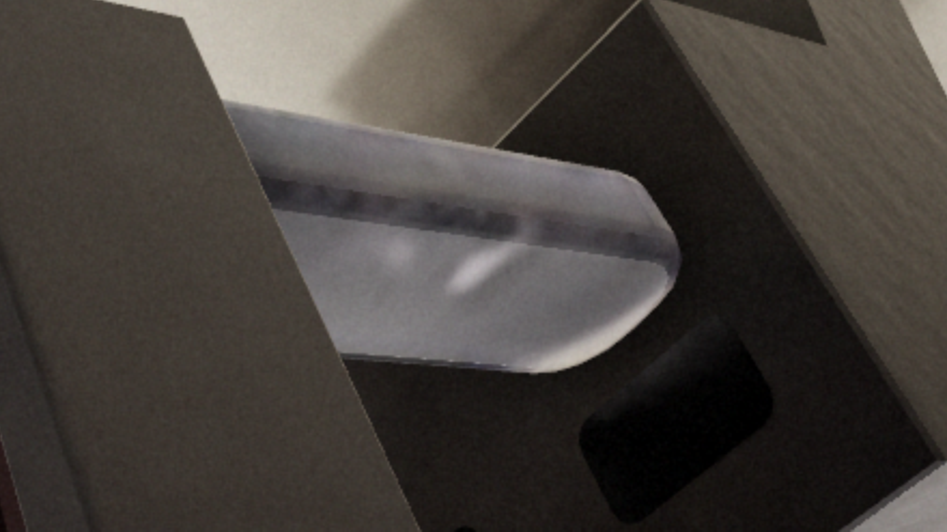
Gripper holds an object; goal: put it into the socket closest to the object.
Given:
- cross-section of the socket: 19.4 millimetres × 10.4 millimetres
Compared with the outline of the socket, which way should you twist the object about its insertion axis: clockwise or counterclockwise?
Twist it clockwise.
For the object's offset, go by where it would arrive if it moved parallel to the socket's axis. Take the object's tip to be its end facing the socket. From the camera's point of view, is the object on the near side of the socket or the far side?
The far side.
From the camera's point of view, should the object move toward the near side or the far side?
Toward the near side.
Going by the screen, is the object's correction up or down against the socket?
The correction is down on the screen.
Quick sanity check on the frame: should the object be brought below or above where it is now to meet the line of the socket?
Below
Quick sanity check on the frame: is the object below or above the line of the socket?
Above
